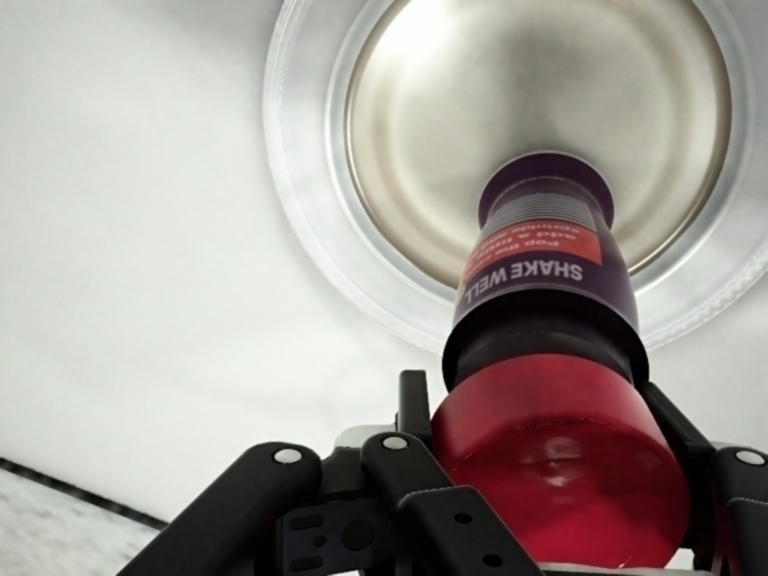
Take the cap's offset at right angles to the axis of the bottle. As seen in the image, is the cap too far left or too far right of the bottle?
Too far left
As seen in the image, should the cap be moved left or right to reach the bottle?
Right
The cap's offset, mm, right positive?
-0.6 mm
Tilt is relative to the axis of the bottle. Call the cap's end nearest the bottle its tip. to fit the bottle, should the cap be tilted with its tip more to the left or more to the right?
right
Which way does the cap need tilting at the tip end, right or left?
Right
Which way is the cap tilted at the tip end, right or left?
Left
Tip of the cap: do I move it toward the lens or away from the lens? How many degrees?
Toward the lens, 6°
